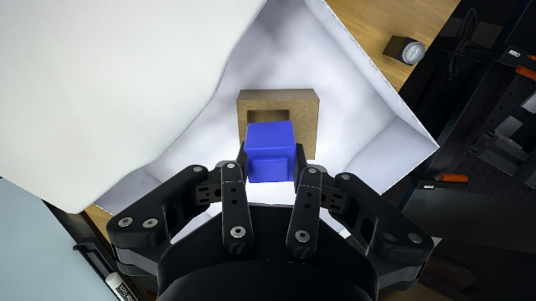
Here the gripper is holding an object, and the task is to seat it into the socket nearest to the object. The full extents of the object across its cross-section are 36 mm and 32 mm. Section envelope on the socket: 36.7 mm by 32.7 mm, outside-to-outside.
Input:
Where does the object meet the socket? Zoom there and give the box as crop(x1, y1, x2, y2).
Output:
crop(220, 70, 330, 180)
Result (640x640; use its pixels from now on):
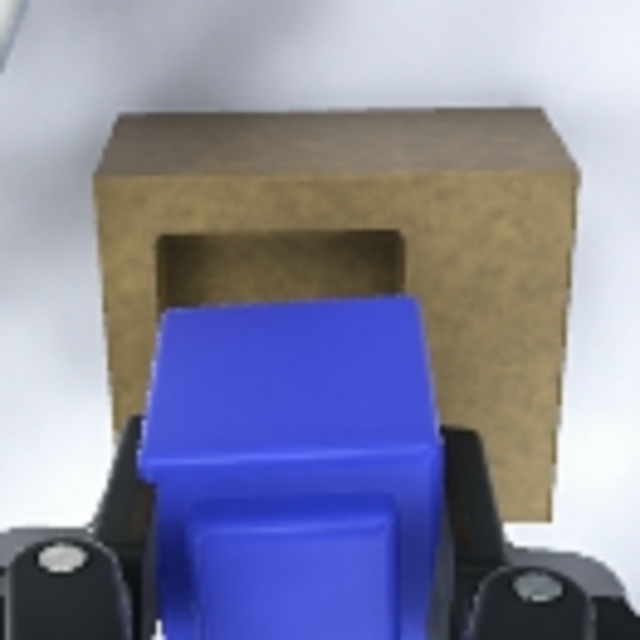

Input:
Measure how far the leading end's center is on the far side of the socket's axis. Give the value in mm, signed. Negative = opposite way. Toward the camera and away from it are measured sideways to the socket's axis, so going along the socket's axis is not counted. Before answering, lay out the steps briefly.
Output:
Leading end at [296, 396], socket at [281, 335]
Gap along the axis ≈ 11.9 mm
Pushed straight in, it lands at [295, 362]
Its miss has a component of 26.9 px to the far side
Scale that way ≈ 6.09 px/mm
Offset = 26.9 / 6.09 = 4.4 mm
=> 4.4

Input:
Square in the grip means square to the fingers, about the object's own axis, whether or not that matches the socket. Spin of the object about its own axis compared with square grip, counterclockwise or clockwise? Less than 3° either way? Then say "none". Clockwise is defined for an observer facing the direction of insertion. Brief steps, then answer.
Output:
Across its leading end, its midline runs from [172, 402] to [420, 389]
Square in the fingers, that would run from [172, 390] to [419, 402]
So it's rolled about 7° counterclockwise
=> Counterclockwise

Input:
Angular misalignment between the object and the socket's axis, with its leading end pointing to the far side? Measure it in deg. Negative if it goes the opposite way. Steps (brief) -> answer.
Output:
If it were straight, the object would be seen about 25° from end-on
It's seen about 31° from end-on
Its back end leans 31 - 25 = 6° to the far side, so its leading end points to the near side
=> -6

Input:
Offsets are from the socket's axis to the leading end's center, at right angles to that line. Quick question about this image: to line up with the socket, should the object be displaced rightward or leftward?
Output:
It should be displaced leftward.

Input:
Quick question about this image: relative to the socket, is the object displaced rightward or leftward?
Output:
It's displaced rightward.

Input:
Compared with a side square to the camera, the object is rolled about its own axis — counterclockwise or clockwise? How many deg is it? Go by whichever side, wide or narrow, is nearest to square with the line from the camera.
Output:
3° counterclockwise
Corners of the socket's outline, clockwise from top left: [153, 233], [406, 229], [401, 431], [165, 434]
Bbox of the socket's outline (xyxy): [153, 229, 406, 434]
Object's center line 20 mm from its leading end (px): [296, 473]
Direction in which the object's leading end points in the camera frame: [0.01, -0.56, 0.83]
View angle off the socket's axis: 23°
